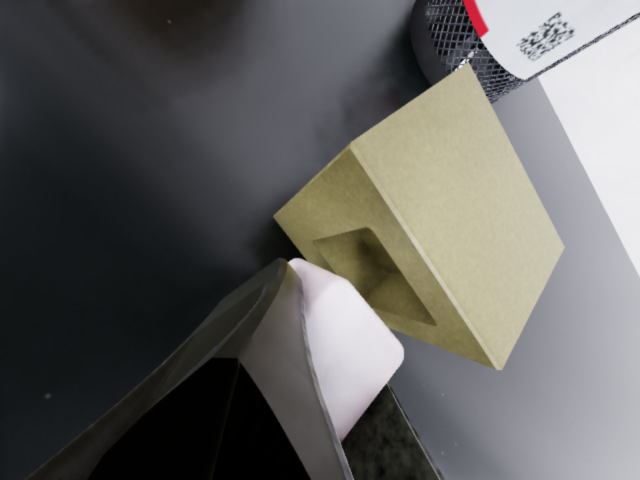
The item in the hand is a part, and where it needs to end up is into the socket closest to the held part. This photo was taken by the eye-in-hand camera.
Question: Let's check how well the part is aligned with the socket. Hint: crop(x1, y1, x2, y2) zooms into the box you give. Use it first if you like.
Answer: crop(250, 170, 520, 440)
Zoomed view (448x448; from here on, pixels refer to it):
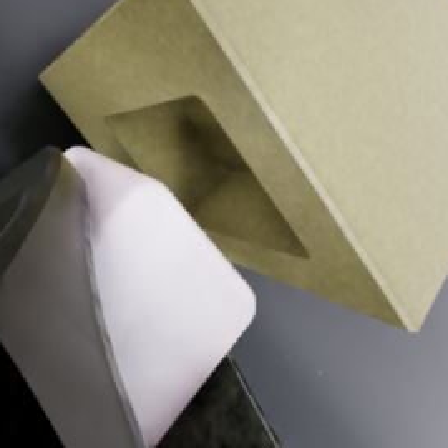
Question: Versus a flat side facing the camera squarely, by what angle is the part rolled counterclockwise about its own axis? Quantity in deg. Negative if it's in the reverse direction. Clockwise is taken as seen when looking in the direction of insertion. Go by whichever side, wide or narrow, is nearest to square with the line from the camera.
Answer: -32
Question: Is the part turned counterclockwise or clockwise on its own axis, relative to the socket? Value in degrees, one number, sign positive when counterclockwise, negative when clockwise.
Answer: -6
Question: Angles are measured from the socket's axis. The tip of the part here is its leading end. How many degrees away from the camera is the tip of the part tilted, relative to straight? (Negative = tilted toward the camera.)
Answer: -8°
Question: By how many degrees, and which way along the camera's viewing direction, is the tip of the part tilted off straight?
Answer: 8° toward the camera
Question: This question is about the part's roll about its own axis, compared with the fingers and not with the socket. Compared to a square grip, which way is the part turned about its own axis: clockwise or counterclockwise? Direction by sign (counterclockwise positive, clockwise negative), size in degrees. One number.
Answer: +1
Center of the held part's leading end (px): [156, 207]
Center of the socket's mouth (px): [186, 175]
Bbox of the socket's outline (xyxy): [101, 93, 315, 262]
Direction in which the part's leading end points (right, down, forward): [0.70, -0.67, 0.24]
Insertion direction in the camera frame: [0.71, -0.61, 0.36]
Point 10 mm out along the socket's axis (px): [146, 217]
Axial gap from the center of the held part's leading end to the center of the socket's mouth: 7.7 mm
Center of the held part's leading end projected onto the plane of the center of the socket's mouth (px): [187, 175]
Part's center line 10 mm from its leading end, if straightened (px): [112, 253]
